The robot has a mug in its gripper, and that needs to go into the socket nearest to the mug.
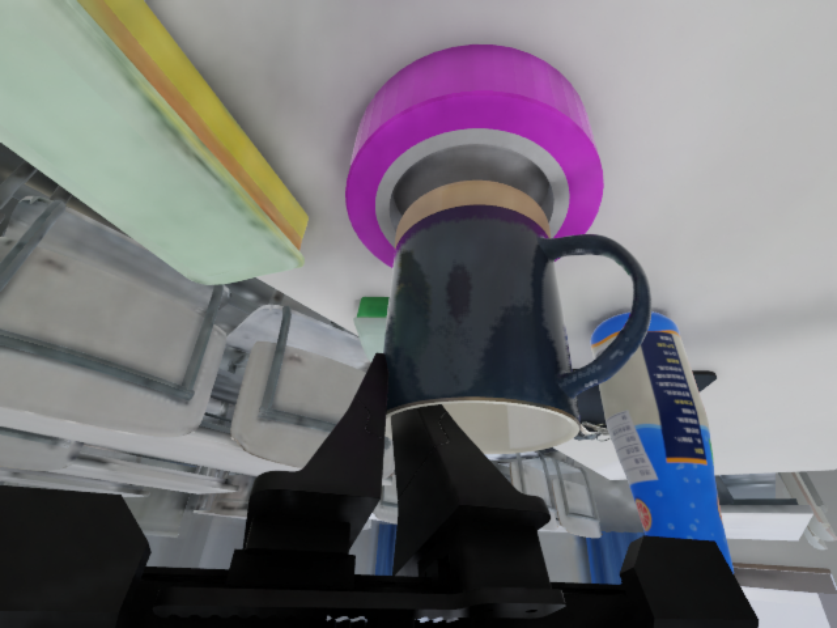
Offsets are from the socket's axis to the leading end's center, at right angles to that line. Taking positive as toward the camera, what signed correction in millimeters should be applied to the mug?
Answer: +9.0 mm

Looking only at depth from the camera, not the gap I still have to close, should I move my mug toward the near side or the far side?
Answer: Toward the near side.
